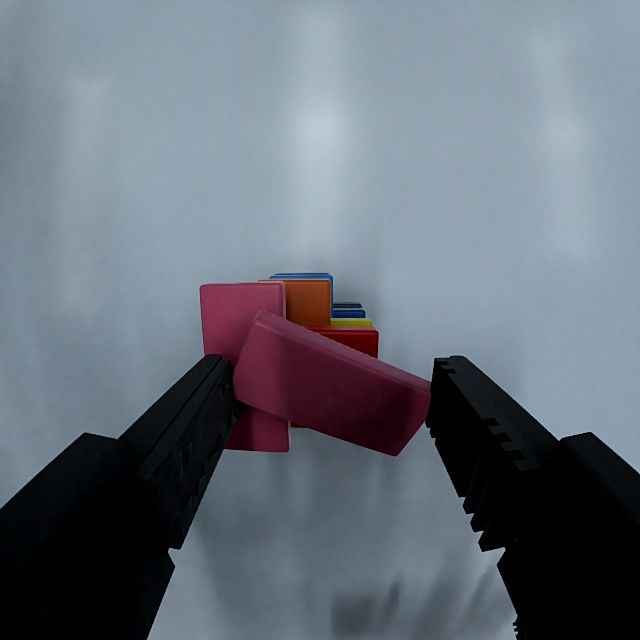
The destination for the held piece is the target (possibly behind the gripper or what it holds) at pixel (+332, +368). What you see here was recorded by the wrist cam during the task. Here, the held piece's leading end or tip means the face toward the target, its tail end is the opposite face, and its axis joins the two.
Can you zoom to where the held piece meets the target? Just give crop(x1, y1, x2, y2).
crop(230, 250, 540, 560)
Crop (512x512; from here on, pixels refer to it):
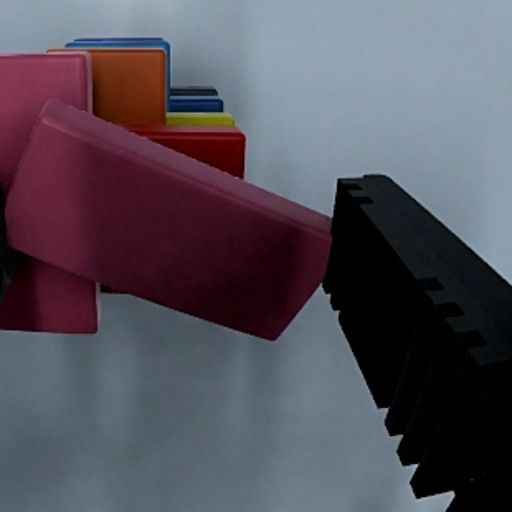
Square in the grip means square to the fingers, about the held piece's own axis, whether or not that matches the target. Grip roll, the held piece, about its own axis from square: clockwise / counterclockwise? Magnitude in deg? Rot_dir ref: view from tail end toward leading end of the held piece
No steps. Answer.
Clockwise, 24.9°
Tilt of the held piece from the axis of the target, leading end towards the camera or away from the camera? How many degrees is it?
Towards, 11.0°
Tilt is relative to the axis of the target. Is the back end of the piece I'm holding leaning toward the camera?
No.
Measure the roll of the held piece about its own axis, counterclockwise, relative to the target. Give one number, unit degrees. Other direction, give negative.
-24.3
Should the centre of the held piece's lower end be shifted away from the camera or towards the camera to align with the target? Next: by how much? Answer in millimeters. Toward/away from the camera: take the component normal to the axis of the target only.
Towards, 0.3 mm
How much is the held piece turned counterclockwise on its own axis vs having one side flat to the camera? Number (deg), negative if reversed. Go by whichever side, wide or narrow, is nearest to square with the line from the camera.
-27.6
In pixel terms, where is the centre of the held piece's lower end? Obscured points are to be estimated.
(172, 219)
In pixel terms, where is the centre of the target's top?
(169, 196)
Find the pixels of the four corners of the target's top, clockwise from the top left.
(93, 130), (248, 133), (240, 256), (94, 253)
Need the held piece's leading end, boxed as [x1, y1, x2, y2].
[2, 94, 339, 314]
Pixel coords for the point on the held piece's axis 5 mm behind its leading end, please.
(172, 240)
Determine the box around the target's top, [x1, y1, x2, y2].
[93, 130, 248, 256]
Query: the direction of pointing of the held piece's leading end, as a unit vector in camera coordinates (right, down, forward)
[0.02, -0.37, 0.93]
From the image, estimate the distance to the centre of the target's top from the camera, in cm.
8.3 cm
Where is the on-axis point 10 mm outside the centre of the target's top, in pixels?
(170, 220)
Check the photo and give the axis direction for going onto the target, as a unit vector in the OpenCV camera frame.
[0.02, -0.18, 0.98]
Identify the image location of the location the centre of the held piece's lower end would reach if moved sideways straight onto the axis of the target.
(170, 217)
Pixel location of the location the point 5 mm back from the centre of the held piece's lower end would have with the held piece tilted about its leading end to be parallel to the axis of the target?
(172, 234)
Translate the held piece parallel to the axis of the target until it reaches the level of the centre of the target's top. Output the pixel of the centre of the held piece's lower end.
(170, 198)
